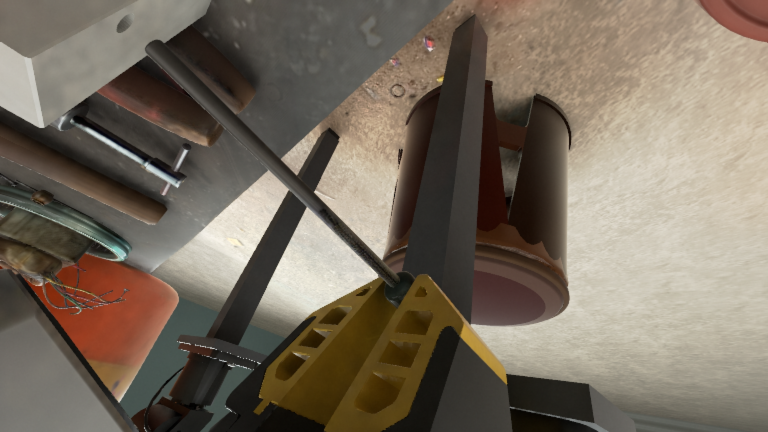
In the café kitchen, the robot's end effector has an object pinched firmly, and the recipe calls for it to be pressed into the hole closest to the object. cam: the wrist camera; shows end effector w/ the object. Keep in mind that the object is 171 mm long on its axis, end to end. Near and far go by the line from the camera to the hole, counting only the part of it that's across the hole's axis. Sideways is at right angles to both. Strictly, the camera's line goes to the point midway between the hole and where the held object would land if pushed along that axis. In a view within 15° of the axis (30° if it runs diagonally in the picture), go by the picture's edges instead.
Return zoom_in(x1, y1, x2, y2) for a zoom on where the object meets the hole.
zoom_in(40, 0, 280, 240)
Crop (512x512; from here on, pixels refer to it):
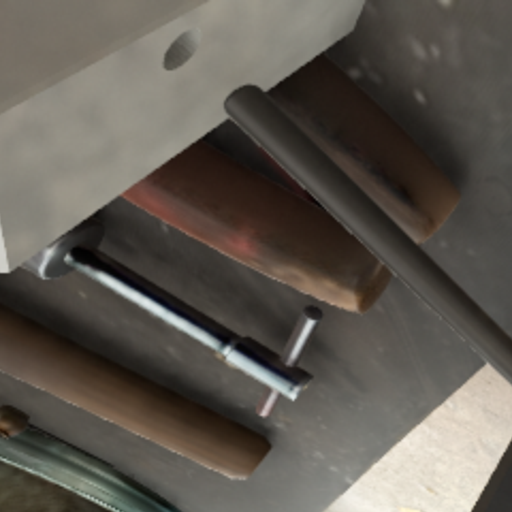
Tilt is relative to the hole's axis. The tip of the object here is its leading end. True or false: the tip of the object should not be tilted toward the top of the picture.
True
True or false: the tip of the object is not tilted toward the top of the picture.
False
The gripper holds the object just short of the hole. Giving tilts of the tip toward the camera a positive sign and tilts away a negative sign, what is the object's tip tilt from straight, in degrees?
-6°
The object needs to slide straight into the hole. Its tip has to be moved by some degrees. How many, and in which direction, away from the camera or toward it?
6 degrees, toward the camera.
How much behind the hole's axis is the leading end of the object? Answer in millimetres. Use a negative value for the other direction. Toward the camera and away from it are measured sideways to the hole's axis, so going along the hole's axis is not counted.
-4
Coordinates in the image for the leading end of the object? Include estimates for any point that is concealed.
(238, 95)
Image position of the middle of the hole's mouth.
(182, 49)
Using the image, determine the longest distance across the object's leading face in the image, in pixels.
43 px
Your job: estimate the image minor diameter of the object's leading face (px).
20 px
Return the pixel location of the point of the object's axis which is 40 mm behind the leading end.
(494, 352)
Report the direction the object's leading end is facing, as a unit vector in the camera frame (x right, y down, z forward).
[-0.59, -0.69, -0.42]
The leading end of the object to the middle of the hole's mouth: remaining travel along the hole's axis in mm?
7 mm
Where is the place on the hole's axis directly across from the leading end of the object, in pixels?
(247, 102)
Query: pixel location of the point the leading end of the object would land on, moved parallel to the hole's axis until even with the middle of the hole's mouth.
(169, 40)
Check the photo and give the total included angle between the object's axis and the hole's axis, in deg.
10°
